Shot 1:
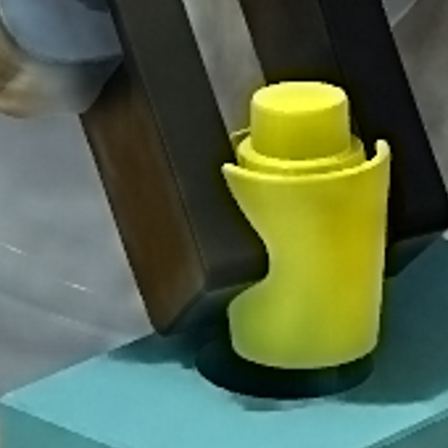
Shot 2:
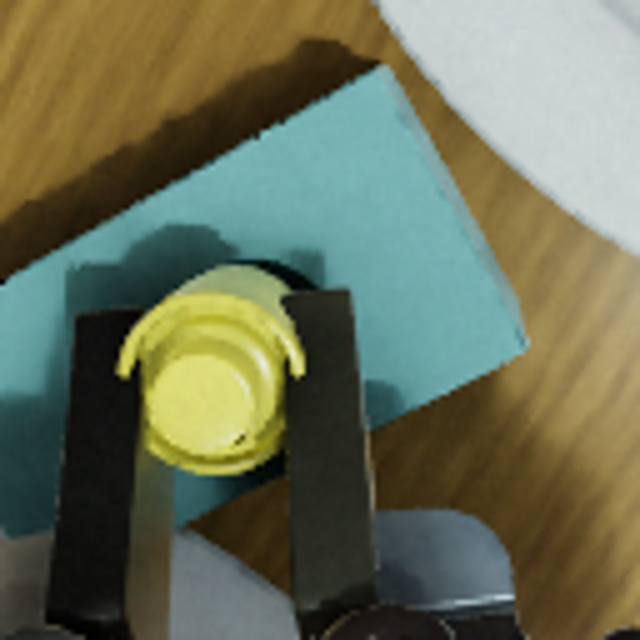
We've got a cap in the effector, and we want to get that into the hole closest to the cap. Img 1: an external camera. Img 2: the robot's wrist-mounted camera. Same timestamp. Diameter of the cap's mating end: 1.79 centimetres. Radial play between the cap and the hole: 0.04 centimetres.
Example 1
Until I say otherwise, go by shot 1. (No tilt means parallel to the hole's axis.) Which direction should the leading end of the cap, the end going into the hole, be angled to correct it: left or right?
left
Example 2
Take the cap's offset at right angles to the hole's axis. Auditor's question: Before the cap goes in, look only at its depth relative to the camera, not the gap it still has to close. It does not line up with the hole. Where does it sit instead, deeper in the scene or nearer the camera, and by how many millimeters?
Nearer the camera, 0.9 mm
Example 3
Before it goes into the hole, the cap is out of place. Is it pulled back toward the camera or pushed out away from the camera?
Pulled back
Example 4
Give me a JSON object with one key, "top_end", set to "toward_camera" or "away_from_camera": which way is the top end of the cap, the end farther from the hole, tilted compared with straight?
{"top_end": "away_from_camera"}
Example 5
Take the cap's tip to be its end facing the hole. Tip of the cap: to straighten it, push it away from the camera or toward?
Away
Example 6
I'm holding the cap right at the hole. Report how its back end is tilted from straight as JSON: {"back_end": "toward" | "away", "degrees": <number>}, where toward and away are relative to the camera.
{"back_end": "away", "degrees": 2}
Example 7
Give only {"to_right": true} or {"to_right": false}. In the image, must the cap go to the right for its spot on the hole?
{"to_right": false}
